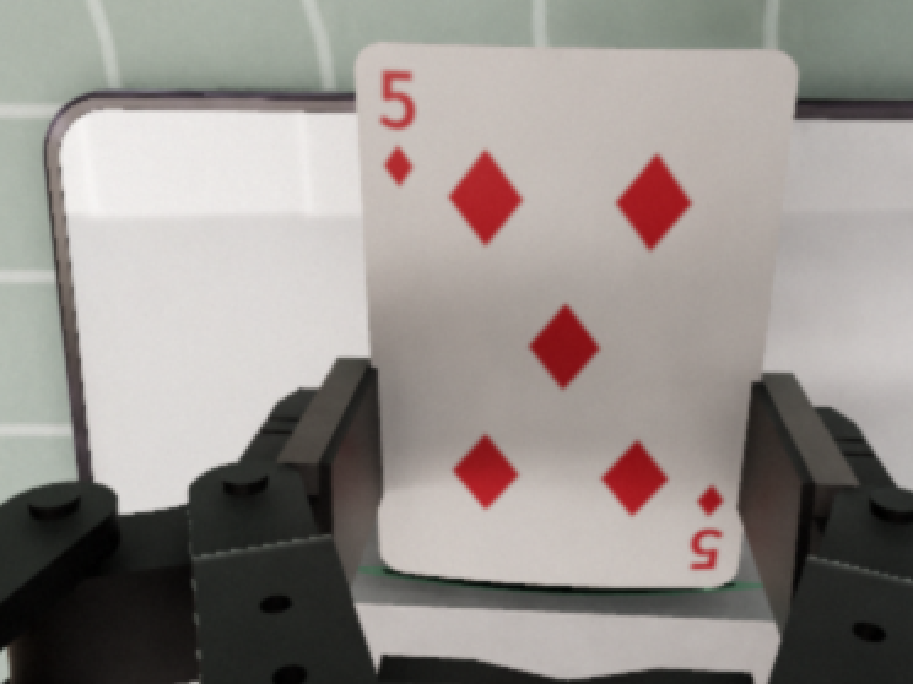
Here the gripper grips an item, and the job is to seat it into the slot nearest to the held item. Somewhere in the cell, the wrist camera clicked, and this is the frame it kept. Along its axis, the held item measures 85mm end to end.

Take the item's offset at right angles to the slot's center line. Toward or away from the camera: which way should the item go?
Away from the camera

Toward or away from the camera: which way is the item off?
Toward the camera

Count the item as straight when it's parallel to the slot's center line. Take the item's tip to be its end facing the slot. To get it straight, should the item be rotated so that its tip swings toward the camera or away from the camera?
Toward the camera

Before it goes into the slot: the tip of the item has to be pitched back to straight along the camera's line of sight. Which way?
Toward the lens
